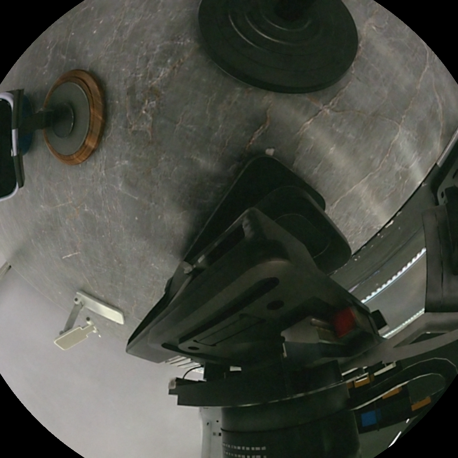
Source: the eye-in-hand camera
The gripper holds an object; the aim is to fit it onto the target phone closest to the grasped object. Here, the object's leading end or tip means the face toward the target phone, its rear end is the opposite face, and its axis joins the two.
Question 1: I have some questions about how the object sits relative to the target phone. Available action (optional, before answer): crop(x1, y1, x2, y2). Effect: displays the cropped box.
crop(110, 80, 370, 340)
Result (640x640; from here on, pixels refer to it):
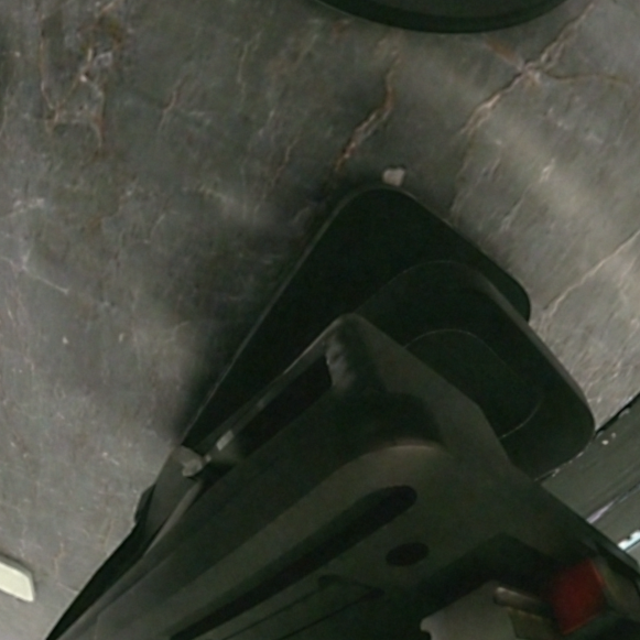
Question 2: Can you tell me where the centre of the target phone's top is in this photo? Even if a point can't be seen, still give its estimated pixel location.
[329, 410]
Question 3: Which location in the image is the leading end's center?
[328, 471]
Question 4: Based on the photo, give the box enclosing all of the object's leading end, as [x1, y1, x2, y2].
[130, 232, 598, 565]
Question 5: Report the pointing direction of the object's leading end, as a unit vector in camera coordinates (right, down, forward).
[0.09, -0.68, 0.72]
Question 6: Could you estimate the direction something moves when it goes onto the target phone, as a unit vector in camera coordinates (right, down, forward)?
[0.05, -0.57, 0.82]
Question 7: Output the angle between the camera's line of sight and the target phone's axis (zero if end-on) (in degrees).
41
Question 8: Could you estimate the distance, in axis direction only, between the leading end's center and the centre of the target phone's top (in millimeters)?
29.0
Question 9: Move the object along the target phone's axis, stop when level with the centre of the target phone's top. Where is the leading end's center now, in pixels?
[328, 411]
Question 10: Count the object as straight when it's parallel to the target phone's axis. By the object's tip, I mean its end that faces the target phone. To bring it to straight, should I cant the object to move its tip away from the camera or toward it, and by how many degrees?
Tip away from the camera, 8°
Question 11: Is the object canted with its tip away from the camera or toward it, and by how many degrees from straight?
Tip toward the camera, 8°
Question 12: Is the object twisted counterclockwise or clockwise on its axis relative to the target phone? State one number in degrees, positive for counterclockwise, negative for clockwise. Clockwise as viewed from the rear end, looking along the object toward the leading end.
-7
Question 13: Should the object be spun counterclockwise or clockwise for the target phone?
Counterclockwise
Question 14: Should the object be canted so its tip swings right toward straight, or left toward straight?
Left
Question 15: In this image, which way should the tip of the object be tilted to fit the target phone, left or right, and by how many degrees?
Left, 3 degrees
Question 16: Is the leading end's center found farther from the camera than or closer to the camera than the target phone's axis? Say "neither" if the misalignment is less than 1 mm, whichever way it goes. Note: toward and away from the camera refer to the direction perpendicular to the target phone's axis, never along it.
neither
